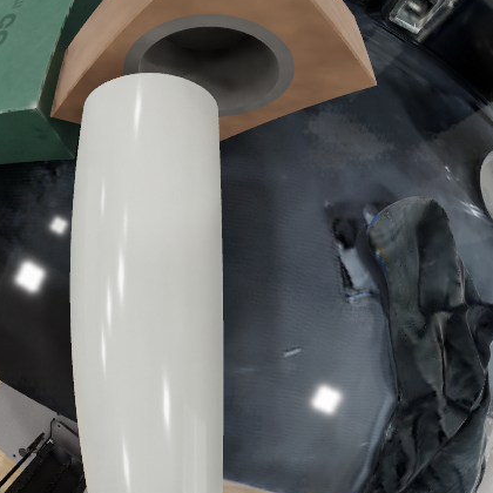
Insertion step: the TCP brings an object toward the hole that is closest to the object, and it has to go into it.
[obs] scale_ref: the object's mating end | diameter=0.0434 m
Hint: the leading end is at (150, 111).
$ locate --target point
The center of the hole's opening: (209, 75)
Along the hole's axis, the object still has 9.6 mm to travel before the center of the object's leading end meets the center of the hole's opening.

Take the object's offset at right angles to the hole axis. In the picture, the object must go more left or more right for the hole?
More right
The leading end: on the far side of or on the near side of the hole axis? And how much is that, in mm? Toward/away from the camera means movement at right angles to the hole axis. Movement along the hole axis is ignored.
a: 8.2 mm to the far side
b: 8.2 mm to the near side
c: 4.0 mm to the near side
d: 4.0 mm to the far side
a
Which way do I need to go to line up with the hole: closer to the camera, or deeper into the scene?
Closer to the camera.
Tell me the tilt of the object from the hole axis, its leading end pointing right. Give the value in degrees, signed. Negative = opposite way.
-0.5
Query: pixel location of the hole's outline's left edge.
(138, 74)
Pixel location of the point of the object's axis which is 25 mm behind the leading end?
(147, 181)
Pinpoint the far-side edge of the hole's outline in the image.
(203, 110)
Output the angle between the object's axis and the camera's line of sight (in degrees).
57.3
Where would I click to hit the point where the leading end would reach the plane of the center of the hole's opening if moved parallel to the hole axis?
(152, 89)
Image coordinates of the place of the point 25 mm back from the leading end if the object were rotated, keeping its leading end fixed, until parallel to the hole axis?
(147, 181)
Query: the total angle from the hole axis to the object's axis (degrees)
0.5
